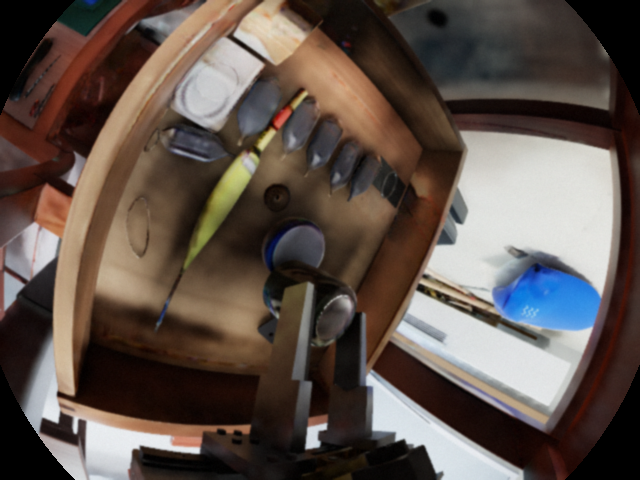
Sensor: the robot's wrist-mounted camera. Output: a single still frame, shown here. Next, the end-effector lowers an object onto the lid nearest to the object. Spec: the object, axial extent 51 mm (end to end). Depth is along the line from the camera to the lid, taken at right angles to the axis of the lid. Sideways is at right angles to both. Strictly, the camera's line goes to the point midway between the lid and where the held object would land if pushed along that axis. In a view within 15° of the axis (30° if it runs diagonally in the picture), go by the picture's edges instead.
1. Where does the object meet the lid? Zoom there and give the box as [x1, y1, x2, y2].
[200, 160, 390, 350]
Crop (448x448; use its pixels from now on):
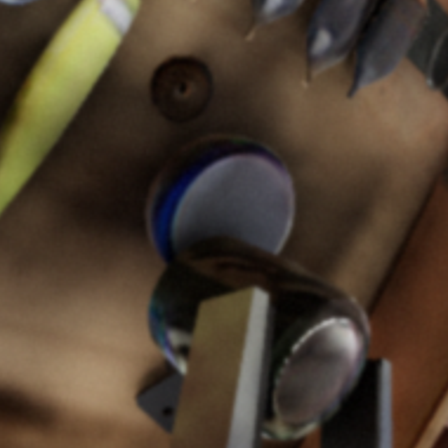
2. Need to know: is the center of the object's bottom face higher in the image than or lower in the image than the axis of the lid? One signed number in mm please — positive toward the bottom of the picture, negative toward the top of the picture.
23
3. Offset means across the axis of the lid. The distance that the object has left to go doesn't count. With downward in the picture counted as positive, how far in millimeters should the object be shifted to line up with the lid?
-23 mm
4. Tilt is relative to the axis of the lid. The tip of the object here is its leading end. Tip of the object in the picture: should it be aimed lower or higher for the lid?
higher
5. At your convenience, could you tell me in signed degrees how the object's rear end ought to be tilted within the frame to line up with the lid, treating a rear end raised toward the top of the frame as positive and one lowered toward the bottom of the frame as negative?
-7°
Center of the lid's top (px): (234, 218)
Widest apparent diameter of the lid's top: 152 px
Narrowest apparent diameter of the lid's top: 124 px
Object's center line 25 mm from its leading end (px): (253, 326)
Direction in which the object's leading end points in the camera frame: [-0.62, -0.15, 0.77]
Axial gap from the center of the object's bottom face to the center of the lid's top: 4 mm
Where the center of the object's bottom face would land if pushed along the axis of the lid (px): (196, 290)
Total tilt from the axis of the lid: 7 degrees
